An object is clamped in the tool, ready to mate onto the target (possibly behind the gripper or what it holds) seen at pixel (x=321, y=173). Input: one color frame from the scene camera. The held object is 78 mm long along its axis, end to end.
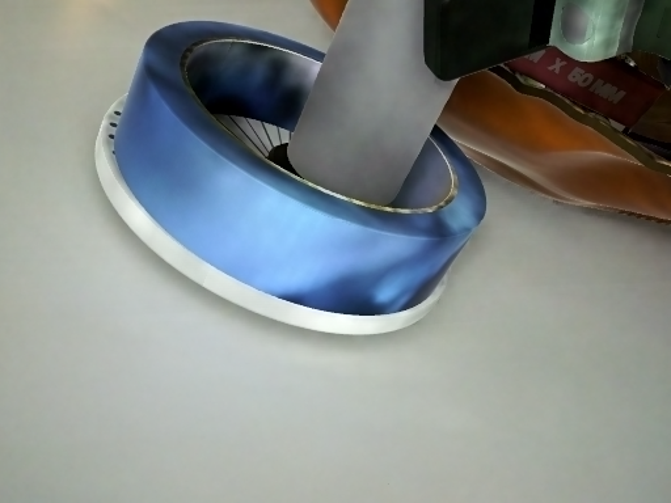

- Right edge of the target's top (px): [371, 199]
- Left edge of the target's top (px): [271, 146]
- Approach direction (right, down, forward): [-0.43, 0.75, 0.50]
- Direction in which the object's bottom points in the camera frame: [-0.37, 0.74, 0.56]
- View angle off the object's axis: 62°
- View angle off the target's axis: 65°
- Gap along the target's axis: 3.9 mm
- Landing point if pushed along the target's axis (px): [336, 180]

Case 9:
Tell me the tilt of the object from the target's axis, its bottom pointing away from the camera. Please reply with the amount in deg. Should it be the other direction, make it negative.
4

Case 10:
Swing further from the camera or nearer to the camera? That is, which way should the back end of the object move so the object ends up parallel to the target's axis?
Further
